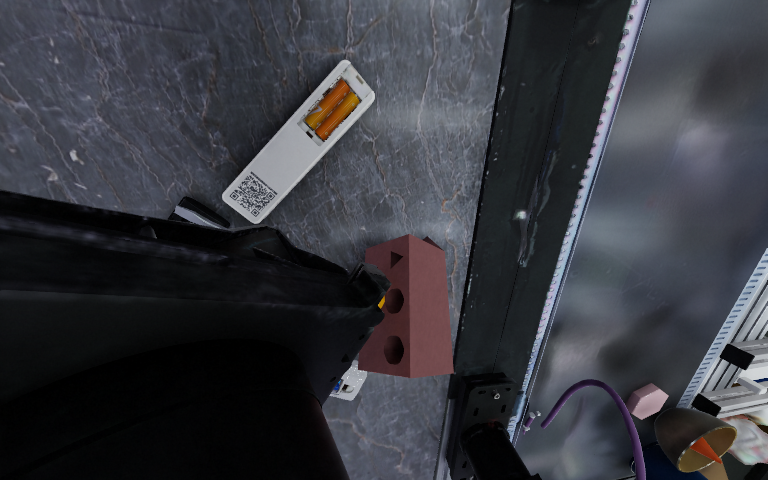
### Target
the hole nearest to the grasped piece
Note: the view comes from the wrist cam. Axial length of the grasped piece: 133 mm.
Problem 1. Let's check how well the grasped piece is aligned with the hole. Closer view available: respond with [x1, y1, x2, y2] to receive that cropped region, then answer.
[340, 260, 440, 360]
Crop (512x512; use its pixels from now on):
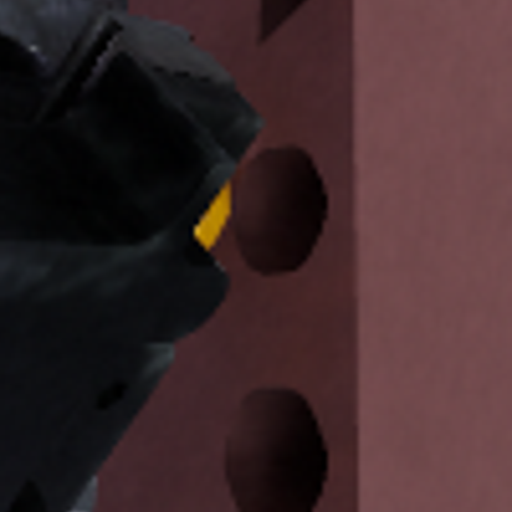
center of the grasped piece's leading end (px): [215, 220]
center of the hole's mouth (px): [277, 209]
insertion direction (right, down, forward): [0.70, 0.30, 0.65]
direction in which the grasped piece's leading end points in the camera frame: [0.81, 0.47, 0.36]
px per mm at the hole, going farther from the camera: 5.2
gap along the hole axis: 4.9 mm
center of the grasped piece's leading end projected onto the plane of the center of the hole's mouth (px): [238, 225]
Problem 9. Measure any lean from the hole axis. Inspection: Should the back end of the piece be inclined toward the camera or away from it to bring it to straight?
The back end should be inclined 16.3° toward the camera.
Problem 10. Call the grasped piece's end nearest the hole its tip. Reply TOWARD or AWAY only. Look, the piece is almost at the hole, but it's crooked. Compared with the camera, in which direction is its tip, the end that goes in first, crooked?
TOWARD
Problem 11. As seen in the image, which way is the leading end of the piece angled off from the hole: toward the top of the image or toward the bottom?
bottom
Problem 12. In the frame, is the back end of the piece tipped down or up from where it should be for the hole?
up
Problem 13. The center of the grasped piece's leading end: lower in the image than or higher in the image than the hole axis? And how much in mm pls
lower, 3.1 mm
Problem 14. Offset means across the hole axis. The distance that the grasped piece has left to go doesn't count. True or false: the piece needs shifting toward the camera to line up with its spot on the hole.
True
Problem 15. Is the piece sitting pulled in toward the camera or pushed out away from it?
Pushed out away from the camera, 6.9 mm.
